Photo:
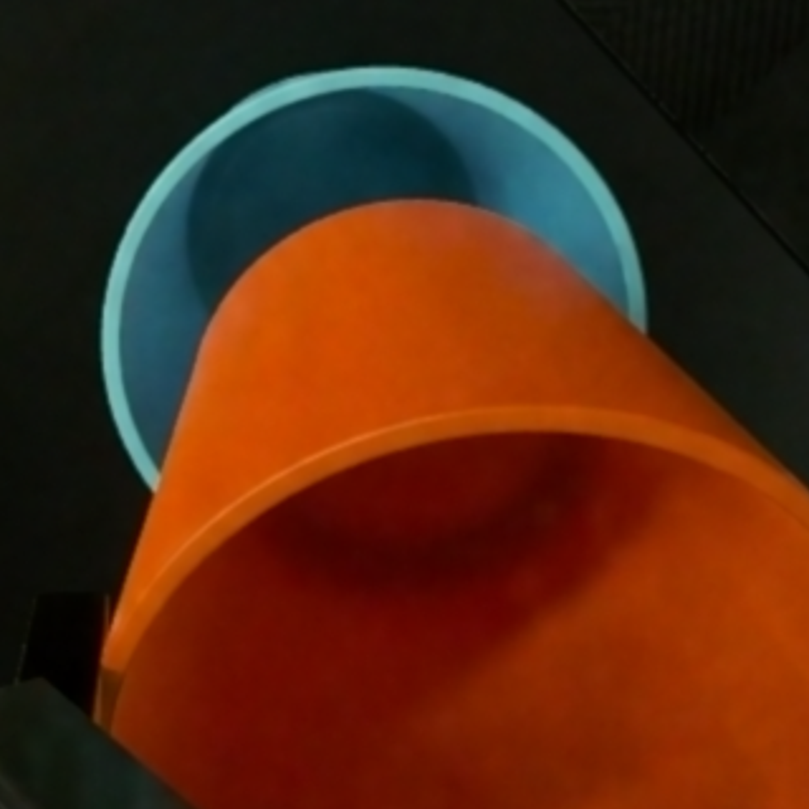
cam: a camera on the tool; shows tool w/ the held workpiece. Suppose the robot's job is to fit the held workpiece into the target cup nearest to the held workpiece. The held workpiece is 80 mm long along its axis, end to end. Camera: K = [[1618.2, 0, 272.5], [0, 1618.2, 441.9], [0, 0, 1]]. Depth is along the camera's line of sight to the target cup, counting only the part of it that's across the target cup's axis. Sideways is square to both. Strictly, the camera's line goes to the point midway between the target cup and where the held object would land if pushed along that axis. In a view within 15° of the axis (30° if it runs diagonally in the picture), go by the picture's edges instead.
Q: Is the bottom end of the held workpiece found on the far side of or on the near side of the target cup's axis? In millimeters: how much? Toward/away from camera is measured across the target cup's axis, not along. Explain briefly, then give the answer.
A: Leading end at (403, 396), target cup at (377, 345)
Gap along the axis ≈ 10.6 mm
Pushed straight in, it lands at (394, 373)
Its miss has a component of 32.0 px to the far side
Scale that way ≈ 6.65 px/mm
Offset = 32.0 / 6.65 = 4.8 mm
Answer: 4.8 mm to the far side

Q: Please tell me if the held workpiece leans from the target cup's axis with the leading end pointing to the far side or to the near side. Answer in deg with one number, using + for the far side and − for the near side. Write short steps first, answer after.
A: If it were straight, the held workpiece would be seen about 20° from end-on
It's seen about 27° from end-on
Its tail end leans 27 - 20 = 7° to the far side, so its leading end points to the near side
Answer: -7

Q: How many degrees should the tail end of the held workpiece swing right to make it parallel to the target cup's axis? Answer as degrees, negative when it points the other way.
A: +4
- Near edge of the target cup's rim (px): (280, 104)
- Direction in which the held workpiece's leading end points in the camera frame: [-0.04, -0.47, 0.88]
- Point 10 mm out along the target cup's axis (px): (385, 366)
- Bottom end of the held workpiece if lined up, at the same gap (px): (385, 367)
